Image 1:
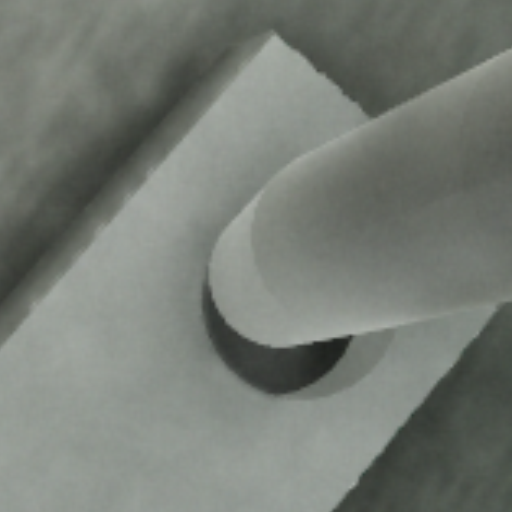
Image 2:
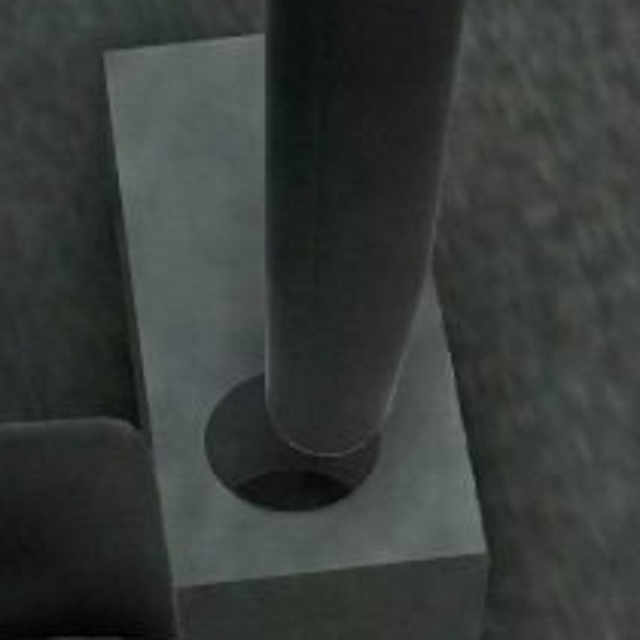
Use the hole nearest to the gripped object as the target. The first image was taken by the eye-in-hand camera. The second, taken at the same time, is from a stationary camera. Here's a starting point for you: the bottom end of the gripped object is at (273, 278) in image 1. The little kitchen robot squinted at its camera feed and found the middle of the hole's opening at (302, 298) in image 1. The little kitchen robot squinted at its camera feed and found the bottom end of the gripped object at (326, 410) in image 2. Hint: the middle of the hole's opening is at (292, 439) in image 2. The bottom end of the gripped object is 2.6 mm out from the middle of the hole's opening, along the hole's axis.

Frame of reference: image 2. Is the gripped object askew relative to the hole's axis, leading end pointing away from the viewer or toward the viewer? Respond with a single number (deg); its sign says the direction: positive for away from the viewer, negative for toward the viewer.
+6

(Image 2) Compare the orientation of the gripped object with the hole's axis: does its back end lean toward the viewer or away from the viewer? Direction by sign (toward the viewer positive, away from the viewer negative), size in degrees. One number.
+6

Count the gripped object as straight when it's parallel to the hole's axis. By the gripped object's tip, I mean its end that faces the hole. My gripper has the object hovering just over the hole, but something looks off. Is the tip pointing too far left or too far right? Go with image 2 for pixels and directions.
Too far left.

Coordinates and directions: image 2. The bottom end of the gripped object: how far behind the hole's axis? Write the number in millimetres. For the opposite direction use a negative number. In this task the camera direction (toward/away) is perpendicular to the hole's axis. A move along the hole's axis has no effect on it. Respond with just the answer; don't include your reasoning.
+0.9
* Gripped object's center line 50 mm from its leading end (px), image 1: (476, 169)
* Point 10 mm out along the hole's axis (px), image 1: (330, 297)
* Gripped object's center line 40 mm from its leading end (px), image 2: (366, 102)
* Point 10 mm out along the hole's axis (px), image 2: (293, 362)
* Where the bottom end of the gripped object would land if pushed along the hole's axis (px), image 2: (325, 429)
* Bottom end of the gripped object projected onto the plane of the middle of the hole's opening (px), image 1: (267, 278)

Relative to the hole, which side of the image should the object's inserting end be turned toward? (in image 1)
Right

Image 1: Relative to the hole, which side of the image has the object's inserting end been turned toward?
Left
